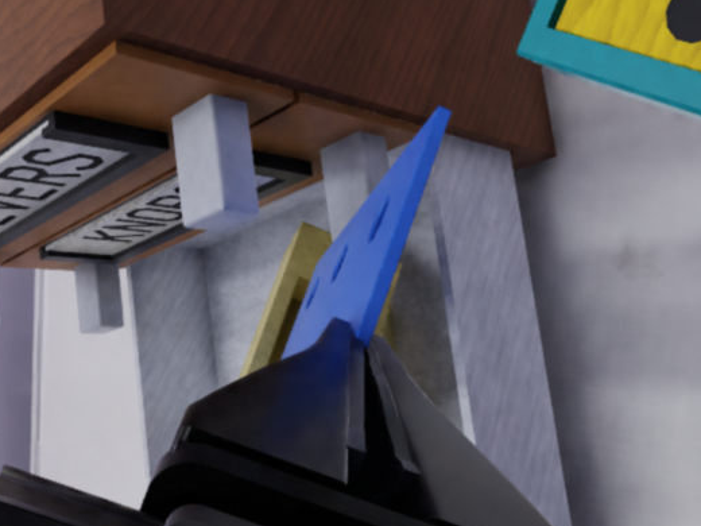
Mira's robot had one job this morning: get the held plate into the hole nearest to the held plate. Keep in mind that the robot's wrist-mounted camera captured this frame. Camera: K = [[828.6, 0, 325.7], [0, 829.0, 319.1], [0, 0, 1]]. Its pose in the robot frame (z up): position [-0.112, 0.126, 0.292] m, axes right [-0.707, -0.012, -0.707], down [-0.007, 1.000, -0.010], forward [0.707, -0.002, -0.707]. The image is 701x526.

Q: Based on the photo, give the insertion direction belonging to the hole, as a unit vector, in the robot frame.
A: [0.83, 0.36, -0.43]
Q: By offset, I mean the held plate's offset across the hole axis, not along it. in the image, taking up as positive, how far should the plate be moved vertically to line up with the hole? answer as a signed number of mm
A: -4 mm
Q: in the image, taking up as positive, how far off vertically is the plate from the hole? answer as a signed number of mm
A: +4 mm
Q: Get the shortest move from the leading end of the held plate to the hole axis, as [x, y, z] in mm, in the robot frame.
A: [-0.2, 3.3, 2.3]
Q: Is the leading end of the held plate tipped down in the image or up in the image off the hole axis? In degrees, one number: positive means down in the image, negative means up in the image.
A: -12
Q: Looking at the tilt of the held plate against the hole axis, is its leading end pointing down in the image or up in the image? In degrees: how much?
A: 12 degrees up
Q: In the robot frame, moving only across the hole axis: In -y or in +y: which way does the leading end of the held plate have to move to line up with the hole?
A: +y
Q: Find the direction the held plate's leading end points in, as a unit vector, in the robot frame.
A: [0.82, 0.17, -0.55]
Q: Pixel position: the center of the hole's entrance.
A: (286,347)
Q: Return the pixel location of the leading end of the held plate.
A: (296,330)
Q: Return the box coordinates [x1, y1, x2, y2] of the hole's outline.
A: [249, 275, 320, 424]
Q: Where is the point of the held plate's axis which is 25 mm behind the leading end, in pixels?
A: (307,318)
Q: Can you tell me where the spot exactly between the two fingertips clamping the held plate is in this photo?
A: (331,385)
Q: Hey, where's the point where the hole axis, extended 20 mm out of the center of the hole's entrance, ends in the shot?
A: (300,328)
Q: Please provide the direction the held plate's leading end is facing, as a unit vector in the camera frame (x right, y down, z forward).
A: [-0.19, 0.16, 0.97]
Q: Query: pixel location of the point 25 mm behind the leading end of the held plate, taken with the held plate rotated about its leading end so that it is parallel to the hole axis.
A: (315,304)
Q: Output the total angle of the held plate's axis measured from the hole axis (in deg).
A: 13
